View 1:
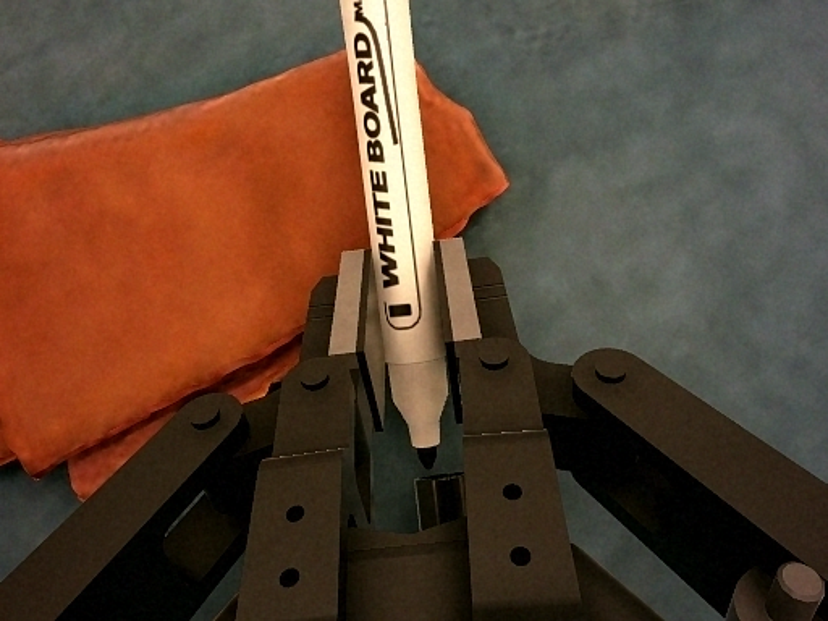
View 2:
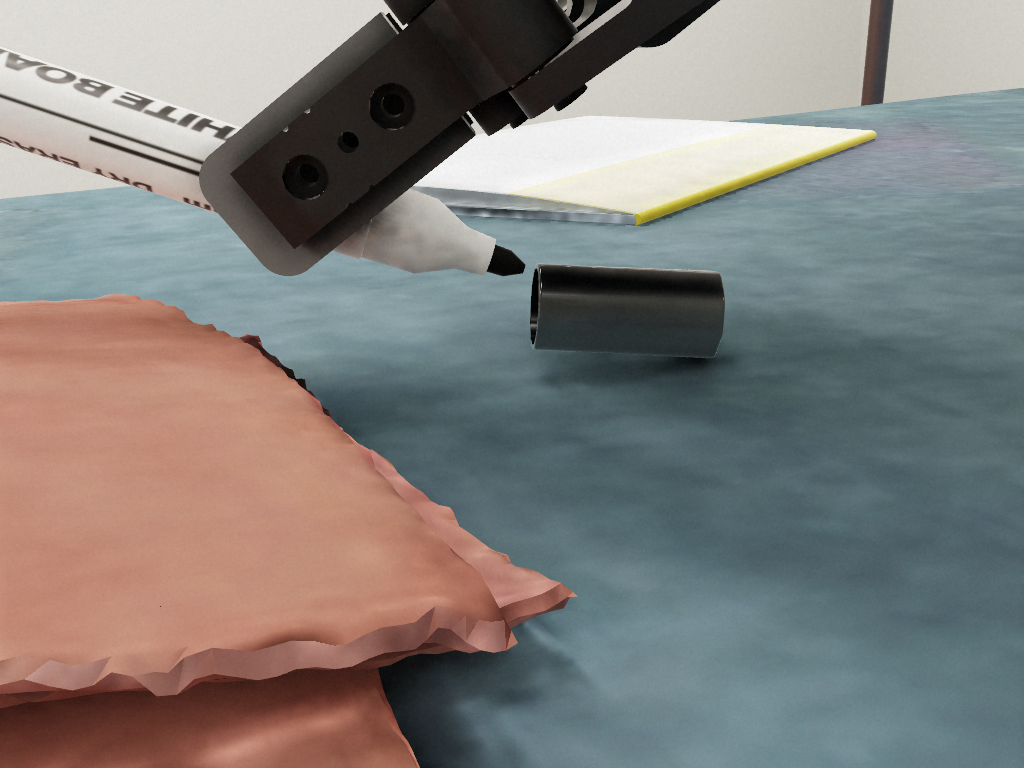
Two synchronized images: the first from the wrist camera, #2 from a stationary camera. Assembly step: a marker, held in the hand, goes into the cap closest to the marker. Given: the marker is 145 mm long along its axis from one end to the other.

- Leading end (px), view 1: (428, 468)
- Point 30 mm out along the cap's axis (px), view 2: (357, 298)

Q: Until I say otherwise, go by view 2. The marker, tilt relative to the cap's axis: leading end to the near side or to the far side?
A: Far side
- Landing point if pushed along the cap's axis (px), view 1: (430, 479)

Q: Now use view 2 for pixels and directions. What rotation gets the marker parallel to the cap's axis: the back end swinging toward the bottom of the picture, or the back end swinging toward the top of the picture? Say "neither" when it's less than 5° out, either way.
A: Down

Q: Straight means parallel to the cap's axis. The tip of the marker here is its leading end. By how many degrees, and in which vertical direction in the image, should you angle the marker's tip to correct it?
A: 16° up

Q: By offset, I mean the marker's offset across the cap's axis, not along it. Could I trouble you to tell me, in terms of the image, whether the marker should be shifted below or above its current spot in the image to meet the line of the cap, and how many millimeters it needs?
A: Below, 6.2 mm

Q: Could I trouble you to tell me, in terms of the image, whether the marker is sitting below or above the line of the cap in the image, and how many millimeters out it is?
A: Above, 6.2 mm
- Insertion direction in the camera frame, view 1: [0.12, 0.98, -0.18]
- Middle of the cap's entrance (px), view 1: (444, 475)

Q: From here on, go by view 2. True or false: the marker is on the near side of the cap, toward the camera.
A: True

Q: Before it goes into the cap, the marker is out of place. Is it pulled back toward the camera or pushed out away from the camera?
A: Pulled back
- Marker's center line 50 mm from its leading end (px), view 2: (229, 170)
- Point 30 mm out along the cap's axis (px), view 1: (429, 353)
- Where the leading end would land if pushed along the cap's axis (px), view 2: (539, 269)
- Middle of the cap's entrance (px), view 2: (534, 306)
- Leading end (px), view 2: (523, 268)
